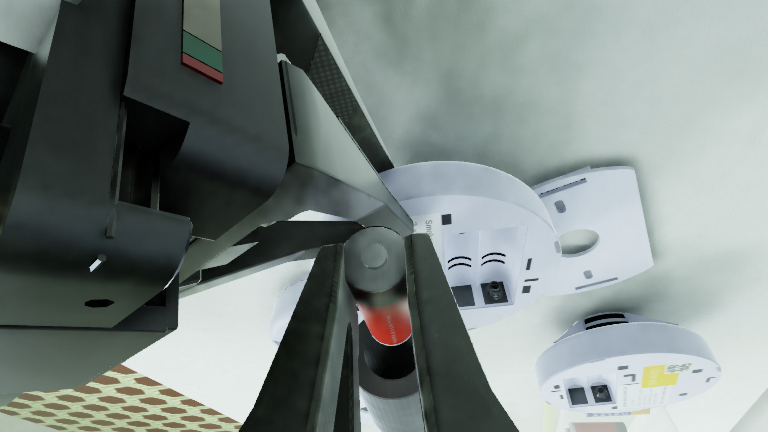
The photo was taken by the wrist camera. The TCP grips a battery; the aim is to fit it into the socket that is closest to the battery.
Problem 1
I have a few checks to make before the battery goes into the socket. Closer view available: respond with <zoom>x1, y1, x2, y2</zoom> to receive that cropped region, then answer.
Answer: <zoom>240, 142, 530, 432</zoom>
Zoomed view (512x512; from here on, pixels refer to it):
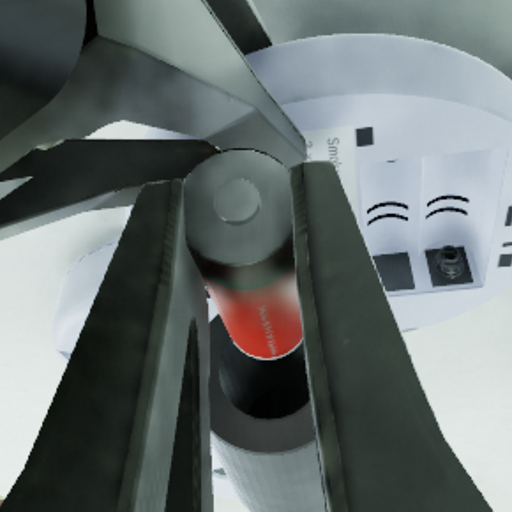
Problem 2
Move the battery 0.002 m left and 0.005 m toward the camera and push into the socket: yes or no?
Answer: No. Swing the battery's rear end 14° away from the camera, pivoting on its leading end. Then make that move, and push it straight in.
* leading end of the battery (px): [267, 317]
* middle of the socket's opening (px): [270, 366]
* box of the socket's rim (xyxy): [219, 319, 322, 419]
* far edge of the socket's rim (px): [259, 320]
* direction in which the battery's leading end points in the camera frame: [0.08, 0.48, 0.87]
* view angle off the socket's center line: 25°
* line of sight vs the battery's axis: 15°
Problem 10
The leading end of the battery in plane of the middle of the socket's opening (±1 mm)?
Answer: no
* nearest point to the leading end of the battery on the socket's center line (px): [264, 344]
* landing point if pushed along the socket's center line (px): [273, 340]
